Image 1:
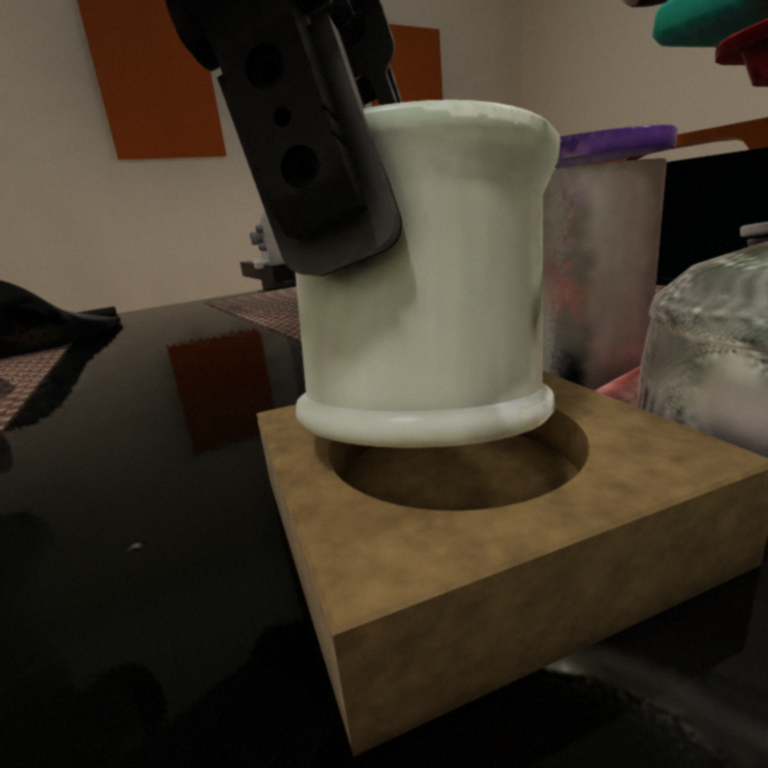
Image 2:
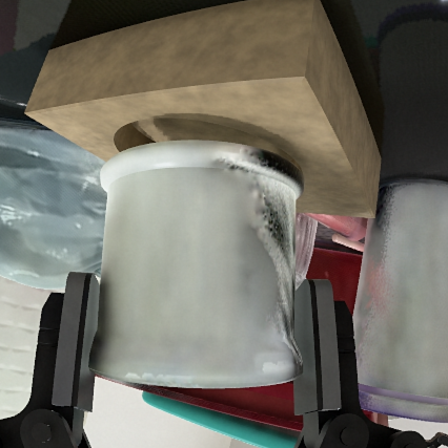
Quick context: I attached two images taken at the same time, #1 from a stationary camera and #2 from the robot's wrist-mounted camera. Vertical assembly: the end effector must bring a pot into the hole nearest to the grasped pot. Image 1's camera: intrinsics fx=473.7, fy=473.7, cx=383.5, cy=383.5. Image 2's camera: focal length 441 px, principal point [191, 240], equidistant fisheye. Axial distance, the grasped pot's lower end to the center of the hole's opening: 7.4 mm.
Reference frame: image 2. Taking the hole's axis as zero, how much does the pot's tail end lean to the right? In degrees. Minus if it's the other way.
10
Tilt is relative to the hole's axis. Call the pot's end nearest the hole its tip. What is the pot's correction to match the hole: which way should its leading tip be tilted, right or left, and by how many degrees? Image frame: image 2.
Right, 10 degrees
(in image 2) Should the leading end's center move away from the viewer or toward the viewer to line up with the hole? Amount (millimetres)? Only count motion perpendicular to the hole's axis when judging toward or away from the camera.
Away, 7.4 mm
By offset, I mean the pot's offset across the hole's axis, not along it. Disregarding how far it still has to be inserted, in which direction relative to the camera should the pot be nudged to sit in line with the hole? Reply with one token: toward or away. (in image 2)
away
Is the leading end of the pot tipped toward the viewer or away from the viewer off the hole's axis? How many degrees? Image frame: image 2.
0°
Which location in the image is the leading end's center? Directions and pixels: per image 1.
[422, 410]
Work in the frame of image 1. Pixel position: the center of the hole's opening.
[452, 436]
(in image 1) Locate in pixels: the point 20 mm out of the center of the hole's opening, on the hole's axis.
[448, 363]
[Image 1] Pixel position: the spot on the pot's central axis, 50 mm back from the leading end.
[414, 208]
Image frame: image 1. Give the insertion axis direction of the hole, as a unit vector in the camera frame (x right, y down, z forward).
[0.10, 0.94, 0.33]
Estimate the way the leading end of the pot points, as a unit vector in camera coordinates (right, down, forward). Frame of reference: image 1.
[0.05, 0.98, 0.17]
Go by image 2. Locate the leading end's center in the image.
[202, 176]
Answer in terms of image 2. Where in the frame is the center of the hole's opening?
[207, 163]
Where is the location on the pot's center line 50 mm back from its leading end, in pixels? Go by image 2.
[195, 334]
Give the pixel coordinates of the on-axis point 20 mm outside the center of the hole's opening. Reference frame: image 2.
[194, 218]
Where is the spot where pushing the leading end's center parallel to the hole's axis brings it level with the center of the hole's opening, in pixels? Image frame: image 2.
[207, 155]
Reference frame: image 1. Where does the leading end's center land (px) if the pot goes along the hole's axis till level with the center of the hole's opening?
[424, 436]
